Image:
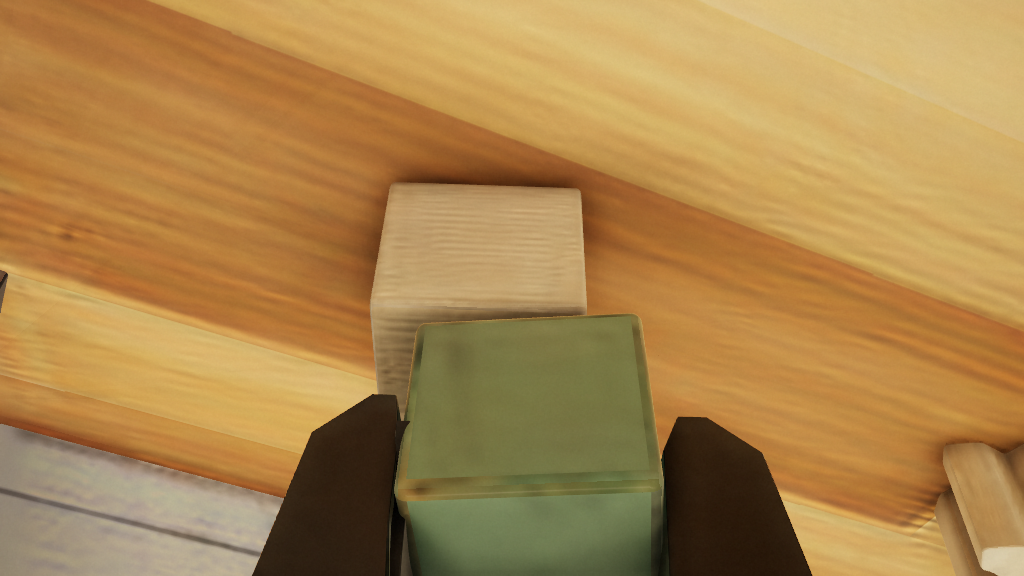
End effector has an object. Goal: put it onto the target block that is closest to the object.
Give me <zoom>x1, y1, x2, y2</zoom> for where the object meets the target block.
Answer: <zoom>230, 6, 800, 576</zoom>
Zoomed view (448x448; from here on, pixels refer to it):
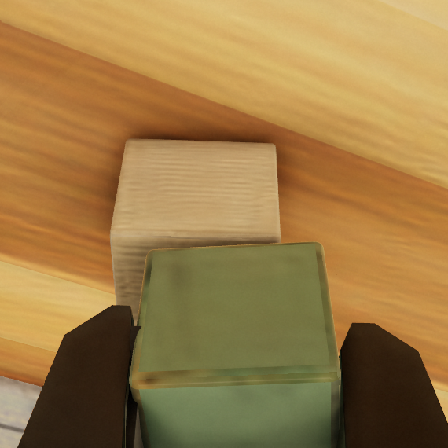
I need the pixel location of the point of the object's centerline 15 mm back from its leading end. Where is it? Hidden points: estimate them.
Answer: (239, 373)
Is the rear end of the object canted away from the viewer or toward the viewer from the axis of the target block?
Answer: Toward
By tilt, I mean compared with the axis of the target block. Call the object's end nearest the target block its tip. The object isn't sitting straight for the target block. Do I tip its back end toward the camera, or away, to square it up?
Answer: Away
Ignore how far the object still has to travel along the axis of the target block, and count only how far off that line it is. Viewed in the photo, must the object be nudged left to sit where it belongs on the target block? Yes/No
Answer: Yes
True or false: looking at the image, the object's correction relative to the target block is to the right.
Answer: False
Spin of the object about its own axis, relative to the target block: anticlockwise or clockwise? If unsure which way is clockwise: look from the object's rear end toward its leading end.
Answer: Anticlockwise
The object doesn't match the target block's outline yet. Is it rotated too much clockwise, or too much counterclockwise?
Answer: It's rotated too much counterclockwise.
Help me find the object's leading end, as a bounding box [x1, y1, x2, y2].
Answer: [145, 237, 323, 370]
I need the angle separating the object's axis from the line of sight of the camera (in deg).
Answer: 43.5
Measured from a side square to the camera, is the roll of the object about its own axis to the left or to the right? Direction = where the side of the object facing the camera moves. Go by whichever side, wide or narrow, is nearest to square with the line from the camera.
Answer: Left
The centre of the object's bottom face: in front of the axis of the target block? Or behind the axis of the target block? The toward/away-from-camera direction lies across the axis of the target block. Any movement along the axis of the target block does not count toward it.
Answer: In front
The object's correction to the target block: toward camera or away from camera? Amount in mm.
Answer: Away from camera, 6.5 mm.
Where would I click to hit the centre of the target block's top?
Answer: (194, 294)
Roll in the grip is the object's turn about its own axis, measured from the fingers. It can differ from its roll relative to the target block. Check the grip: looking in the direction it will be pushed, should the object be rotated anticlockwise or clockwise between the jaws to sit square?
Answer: It should be rotated clockwise between the jaws.
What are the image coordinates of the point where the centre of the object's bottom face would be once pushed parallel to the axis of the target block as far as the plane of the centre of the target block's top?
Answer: (239, 271)
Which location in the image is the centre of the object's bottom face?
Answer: (239, 308)
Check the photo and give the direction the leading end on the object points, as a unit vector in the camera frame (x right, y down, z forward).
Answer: [0.02, -0.61, 0.80]
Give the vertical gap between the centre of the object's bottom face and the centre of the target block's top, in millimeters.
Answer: 8.7
